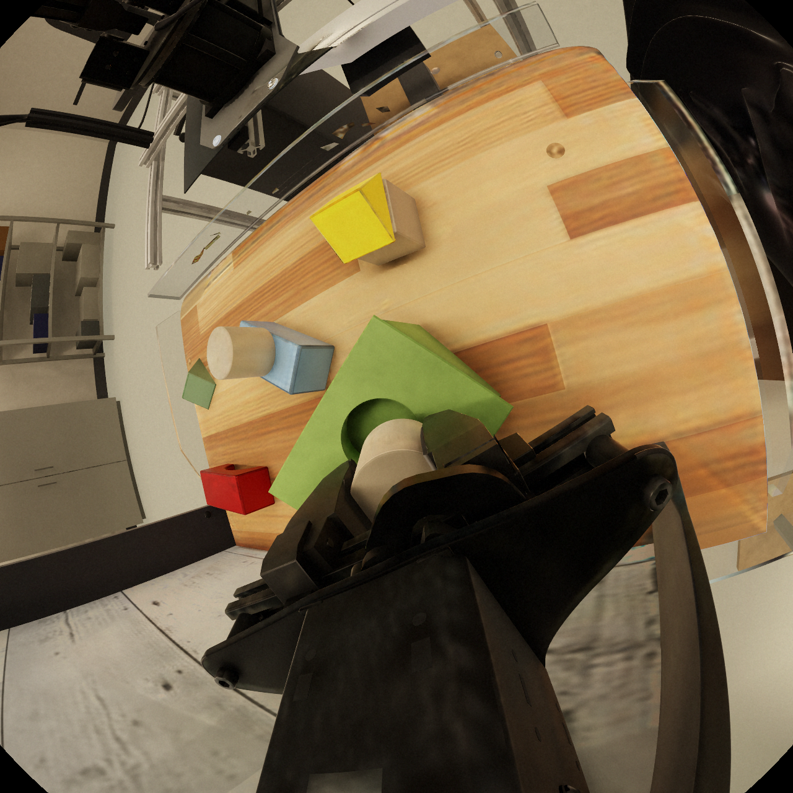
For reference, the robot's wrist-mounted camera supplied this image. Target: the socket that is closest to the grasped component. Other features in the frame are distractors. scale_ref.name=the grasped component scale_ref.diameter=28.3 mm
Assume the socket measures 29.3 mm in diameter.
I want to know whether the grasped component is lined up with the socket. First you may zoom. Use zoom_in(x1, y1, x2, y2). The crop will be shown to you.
zoom_in(290, 370, 520, 600)
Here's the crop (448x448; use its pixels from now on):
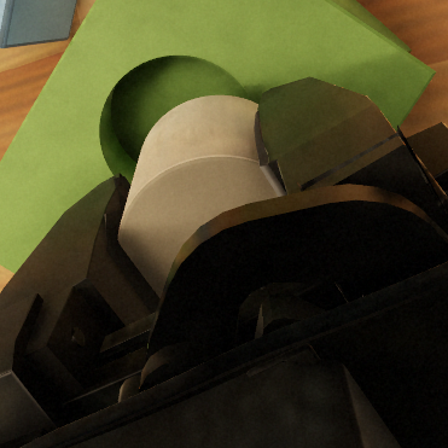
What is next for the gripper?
Tilt the grasped component's back end 4 degrees toward the viewer, pivoting on its leading end. Shift the grasped component 7 mm to the left and 5 mm toward the viewer. Then push it straight in.
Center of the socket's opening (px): (178, 134)
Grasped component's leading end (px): (219, 171)
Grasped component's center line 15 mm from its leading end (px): (219, 208)
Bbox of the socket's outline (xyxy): [99, 55, 258, 208]
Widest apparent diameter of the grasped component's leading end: 161 px
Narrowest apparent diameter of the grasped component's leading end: 148 px
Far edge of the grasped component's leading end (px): (218, 243)
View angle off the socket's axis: 15 degrees
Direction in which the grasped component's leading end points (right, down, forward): [0.01, -0.22, 0.98]
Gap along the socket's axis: 8 mm
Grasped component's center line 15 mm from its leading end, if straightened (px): (222, 202)
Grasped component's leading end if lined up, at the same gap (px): (177, 145)
